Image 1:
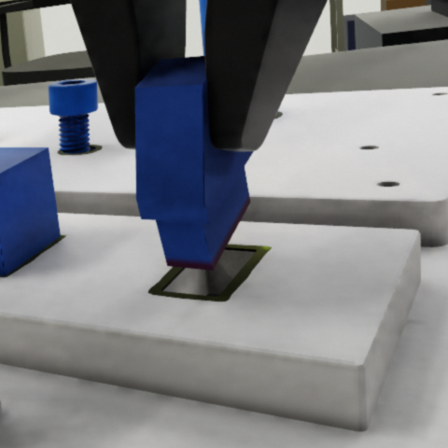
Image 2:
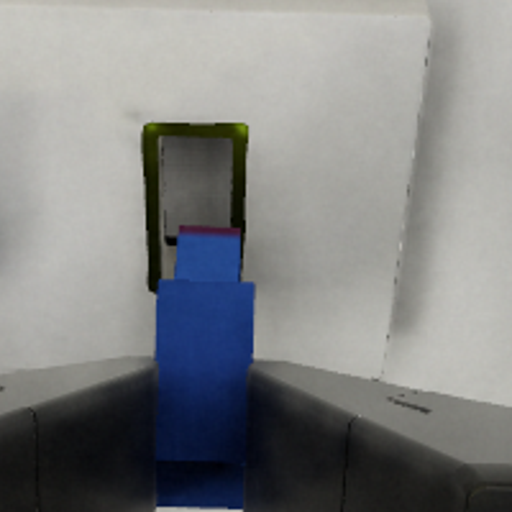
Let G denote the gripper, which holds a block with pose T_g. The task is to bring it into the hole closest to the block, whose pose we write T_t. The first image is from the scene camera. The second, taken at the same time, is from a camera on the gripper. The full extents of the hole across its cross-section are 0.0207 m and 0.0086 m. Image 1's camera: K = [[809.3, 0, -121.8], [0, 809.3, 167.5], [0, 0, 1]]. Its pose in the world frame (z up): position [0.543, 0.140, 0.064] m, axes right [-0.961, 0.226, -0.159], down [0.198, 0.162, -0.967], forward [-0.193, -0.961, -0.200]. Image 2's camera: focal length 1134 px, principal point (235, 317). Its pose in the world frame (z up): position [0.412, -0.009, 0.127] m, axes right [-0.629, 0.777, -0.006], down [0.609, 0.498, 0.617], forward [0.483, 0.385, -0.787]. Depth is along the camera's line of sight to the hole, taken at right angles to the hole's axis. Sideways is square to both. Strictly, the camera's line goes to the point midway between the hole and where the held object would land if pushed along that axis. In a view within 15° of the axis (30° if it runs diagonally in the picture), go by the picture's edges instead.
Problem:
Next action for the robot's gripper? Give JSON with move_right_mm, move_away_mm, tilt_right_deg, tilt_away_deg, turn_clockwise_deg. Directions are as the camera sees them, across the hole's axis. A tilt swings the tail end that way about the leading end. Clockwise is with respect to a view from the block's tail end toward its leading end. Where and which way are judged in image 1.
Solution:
{"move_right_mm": -0.3, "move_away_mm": 4.5, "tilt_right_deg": 5, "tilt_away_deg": 14, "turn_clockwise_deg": -1}

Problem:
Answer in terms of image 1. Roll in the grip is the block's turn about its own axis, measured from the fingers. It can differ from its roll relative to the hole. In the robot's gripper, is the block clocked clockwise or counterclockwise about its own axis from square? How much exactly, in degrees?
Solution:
Clockwise, 1°
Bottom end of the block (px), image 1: (209, 233)
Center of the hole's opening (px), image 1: (210, 269)
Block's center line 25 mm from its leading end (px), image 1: (180, 80)
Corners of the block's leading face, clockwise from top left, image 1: (206, 200), (250, 202), (213, 271), (165, 267)
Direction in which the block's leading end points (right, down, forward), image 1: [0.32, 0.87, 0.38]
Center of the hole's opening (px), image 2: (194, 214)
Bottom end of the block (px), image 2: (207, 280)
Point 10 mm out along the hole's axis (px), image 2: (191, 264)
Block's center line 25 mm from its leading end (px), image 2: (199, 473)
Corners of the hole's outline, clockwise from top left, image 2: (156, 135), (233, 137), (229, 286), (159, 285)
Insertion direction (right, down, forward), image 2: [0.01, -0.62, 0.79]
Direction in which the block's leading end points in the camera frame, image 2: [0.02, -0.79, 0.61]
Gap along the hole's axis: 7.4 mm
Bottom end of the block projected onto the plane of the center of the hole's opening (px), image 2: (209, 244)
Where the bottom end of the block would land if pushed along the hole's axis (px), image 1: (213, 280)
